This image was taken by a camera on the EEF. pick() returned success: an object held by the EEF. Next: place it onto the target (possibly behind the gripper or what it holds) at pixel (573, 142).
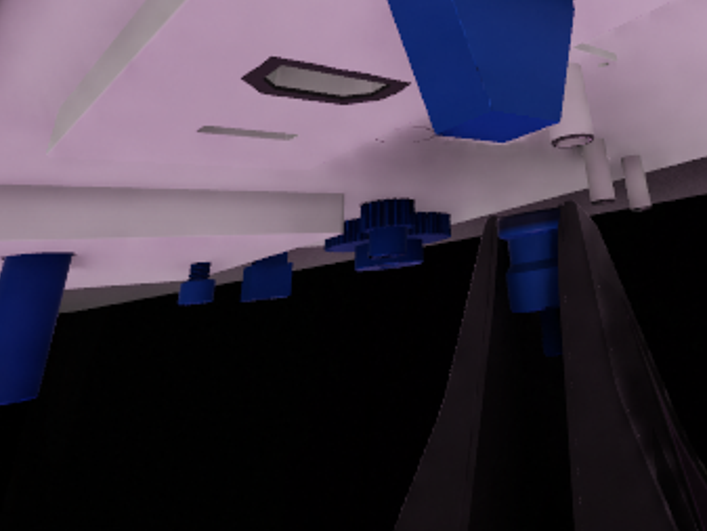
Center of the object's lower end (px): (533, 213)
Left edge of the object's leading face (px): (496, 219)
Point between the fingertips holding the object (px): (546, 219)
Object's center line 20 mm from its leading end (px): (552, 342)
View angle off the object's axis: 87°
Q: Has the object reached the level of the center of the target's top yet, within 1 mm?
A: No
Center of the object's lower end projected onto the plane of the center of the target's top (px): (525, 148)
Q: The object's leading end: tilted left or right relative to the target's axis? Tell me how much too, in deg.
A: Left, 1°
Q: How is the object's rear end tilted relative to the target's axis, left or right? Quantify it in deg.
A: Right, 1°
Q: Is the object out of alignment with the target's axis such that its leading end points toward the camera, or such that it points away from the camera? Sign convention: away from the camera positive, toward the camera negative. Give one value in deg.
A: -4
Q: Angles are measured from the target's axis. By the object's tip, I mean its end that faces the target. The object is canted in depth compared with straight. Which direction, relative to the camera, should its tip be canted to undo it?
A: Away from the camera
